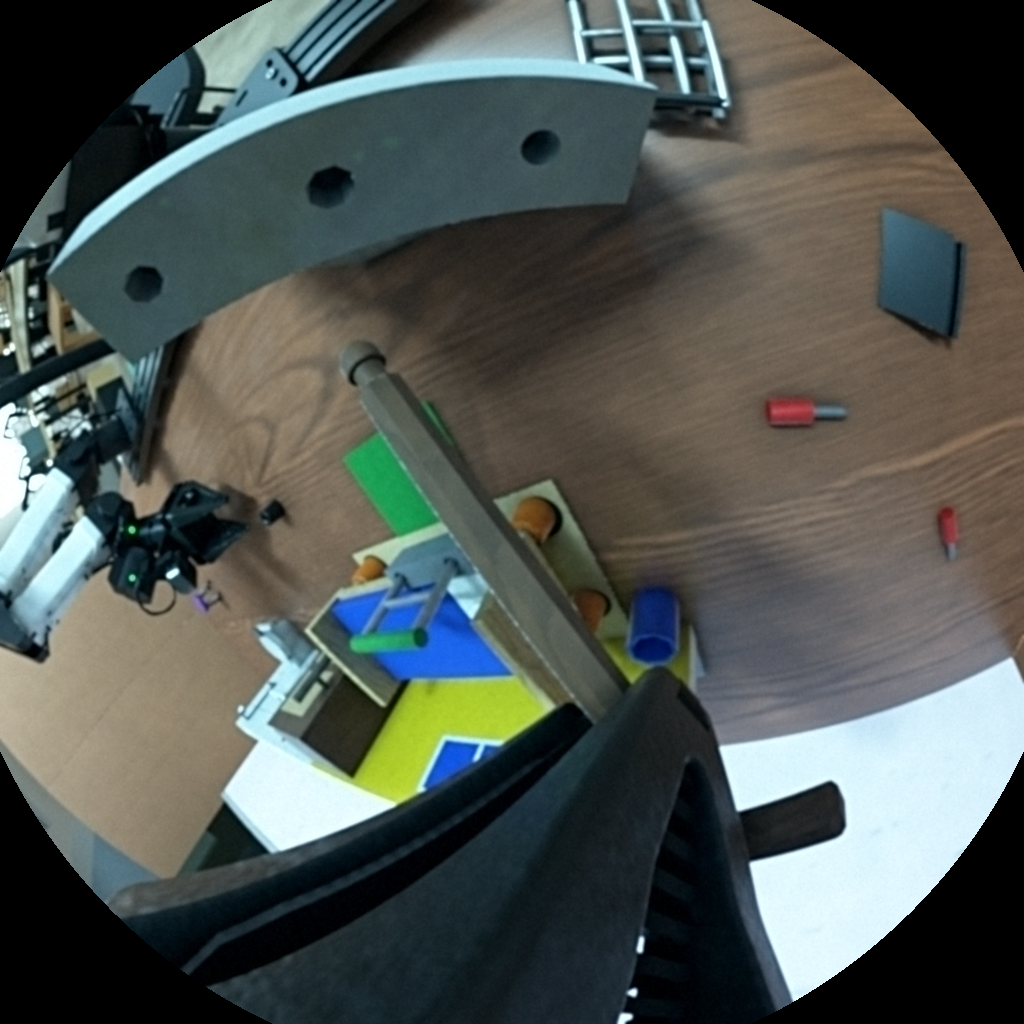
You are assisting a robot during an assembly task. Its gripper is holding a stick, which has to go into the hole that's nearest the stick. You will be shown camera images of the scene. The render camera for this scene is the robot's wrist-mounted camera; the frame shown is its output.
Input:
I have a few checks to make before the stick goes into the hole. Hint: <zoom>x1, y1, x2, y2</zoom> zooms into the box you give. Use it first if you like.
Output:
<zoom>180, 100, 620, 540</zoom>
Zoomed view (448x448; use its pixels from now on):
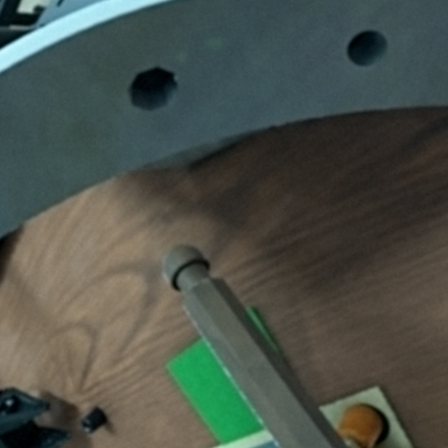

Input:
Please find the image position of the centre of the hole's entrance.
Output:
(153, 89)

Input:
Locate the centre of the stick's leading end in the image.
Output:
(177, 255)

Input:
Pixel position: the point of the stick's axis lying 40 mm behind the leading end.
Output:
(300, 431)

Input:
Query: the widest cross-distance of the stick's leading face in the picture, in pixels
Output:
38 px

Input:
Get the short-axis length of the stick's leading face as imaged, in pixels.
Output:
24 px

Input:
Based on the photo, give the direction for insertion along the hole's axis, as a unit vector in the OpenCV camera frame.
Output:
[-0.38, -0.89, 0.25]

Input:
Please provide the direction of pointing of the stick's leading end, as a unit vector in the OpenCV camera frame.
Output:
[-0.60, -0.79, 0.14]

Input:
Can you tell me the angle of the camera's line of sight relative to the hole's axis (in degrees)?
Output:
22°

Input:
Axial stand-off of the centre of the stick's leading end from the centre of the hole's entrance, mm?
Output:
66.2 mm

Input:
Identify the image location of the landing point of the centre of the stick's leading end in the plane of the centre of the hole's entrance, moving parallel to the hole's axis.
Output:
(149, 109)

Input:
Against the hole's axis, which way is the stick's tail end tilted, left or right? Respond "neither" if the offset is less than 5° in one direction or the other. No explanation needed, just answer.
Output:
right

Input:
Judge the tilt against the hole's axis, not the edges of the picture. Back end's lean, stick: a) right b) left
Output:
a

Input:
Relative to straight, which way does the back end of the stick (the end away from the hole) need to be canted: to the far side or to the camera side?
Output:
Camera side

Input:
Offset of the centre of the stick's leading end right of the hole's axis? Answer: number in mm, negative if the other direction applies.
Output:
-1.9

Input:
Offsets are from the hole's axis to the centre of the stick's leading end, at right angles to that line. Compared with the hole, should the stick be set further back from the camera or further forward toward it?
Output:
Further forward

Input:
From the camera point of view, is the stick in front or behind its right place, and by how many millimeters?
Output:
Behind, 6.6 mm
